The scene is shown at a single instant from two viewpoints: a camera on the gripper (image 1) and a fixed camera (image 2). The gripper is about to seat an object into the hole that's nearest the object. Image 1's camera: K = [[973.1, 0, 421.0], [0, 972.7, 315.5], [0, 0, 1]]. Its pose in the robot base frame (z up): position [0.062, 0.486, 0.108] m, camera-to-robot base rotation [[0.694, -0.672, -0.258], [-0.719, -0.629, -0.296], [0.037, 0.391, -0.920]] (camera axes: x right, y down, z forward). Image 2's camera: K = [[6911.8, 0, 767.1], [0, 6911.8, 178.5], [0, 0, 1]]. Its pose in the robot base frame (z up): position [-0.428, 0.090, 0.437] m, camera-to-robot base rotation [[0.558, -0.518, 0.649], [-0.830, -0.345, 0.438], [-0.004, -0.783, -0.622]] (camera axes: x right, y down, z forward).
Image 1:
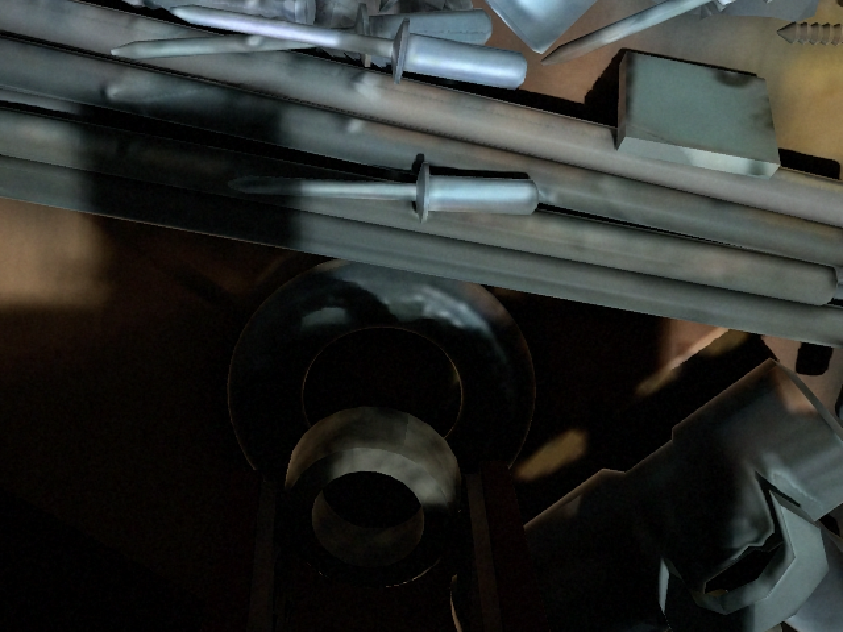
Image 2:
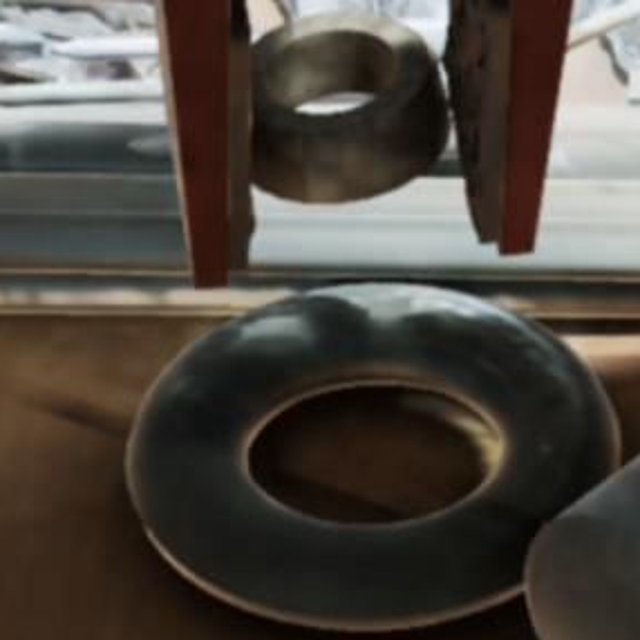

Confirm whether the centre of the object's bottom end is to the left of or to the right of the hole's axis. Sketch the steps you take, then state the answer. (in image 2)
Leading end at [341, 134], hole at [372, 419]
Gap along the axis ≈ 32.6 mm
Pushed straight in, it lands at [354, 377]
Its miss has a component of 15.7 px left
Scale that way ≈ 9.51 px/mm
Offset = 15.7 / 9.51 = 1.7 mm
=> Left

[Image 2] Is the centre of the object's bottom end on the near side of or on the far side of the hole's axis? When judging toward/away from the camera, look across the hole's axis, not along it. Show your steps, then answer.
Image 2: leading end at [341, 134], hole at [372, 419]
Image 1: leading end at [374, 484], hole at [382, 411]
Let g be the gap along the axis, d the offset away from image 2's camera, and s the offset to the right in image 2
s ≈ -1.7 mm
In image 2 it looks 29.3 mm out along the axis: 0.76 g + 0.65 d = 29.3
In image 1 it looks 9.5 mm out along the axis: 0.48 g - 0.88 d + 0.07 s = 9.5
Solving: g = 32.7 mm, d = 6.9 mm
=> Far side

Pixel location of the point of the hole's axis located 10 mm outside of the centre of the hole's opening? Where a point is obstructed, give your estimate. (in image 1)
[382, 442]

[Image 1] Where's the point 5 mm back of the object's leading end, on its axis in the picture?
[370, 505]

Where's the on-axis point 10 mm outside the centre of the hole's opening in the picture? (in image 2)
[368, 346]

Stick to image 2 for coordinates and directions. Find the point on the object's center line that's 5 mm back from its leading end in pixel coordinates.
[335, 96]

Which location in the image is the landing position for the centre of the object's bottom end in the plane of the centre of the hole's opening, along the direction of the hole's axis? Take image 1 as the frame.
[375, 373]
